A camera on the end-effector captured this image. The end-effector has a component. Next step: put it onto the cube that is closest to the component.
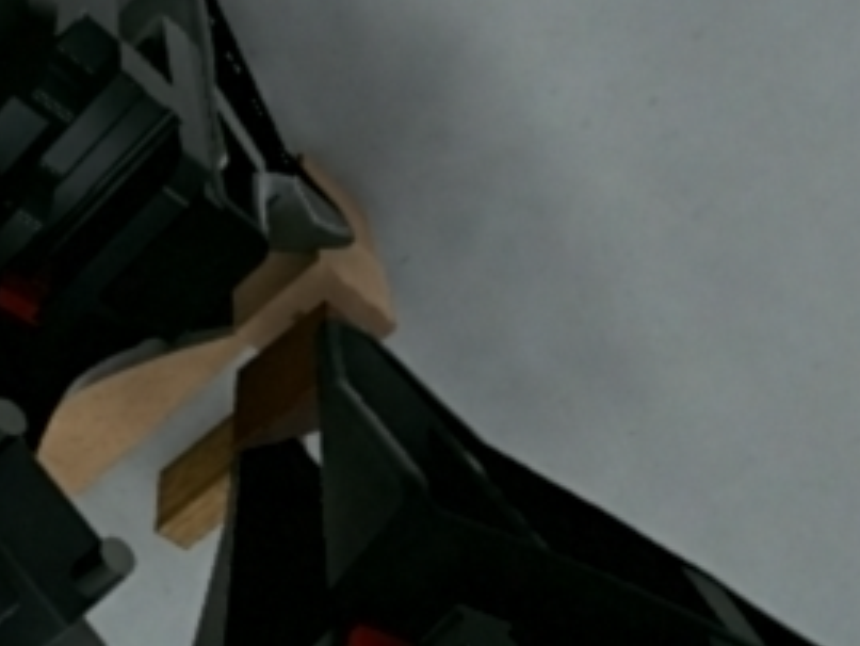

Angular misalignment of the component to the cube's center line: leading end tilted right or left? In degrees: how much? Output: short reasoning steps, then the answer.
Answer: Leading end at [319, 368]
10 mm back along its center line: [321, 395]
If it were straight, that would be at [323, 395]
The difference has a component of 2.3 px left
At about 4.37 px/mm, that's 2.3 / 4.37 = 0.5 mm
Its rear end leans asin(0.5 / 10) = 3° that way, so its leading end points right
Answer: right, 3°
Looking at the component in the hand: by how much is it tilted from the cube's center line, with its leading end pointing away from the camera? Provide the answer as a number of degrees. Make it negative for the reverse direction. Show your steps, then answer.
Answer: Leading end at [319, 368]
10 mm back along its center line: [321, 395]
If it were straight, that would be at [323, 395]
The difference has a component of 0.3 px towards the camera
At about 3.34 px/mm, that's 0.3 / 3.34 = 0.1 mm
Its rear end leans asin(0.1 / 10) = 1° that way, so its leading end points away from the camera
Answer: 1
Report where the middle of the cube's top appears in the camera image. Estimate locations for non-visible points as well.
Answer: [317, 331]
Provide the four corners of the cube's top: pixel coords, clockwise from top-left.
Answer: [232, 334], [319, 258], [401, 328], [315, 396]
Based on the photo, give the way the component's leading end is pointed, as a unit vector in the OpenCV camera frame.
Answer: [-0.05, -0.61, 0.79]
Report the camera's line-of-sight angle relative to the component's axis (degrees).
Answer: 38°
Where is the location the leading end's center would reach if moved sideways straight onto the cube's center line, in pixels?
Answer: [322, 368]
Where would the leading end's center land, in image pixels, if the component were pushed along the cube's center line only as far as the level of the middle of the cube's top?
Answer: [314, 331]
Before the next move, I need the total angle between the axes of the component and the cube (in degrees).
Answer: 3°
